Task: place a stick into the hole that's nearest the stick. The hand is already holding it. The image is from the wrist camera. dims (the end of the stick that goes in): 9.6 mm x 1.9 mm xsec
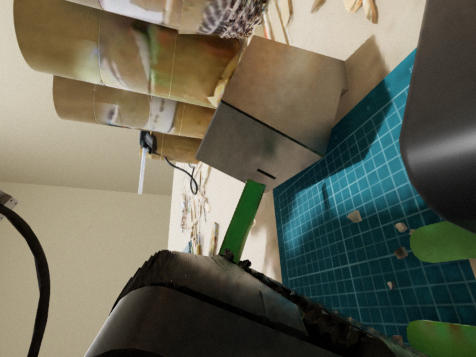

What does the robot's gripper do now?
Roll the stick 11° clockwise, as seen from its rear end. Shift the stick 3.1 mm to the right and 2.2 mm away from the viewer. Then guide it straight in.

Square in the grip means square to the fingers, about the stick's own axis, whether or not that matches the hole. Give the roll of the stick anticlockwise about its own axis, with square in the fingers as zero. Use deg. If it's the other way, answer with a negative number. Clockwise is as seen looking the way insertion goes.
9
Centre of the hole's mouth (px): (266, 174)
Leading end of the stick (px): (256, 181)
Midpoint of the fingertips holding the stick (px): (224, 274)
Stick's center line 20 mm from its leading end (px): (242, 220)
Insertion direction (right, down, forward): [0.34, -0.84, 0.41]
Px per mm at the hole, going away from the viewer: 0.9
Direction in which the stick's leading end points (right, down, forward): [0.35, -0.85, 0.40]
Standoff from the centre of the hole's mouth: 6.8 mm
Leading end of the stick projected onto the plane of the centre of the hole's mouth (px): (261, 170)
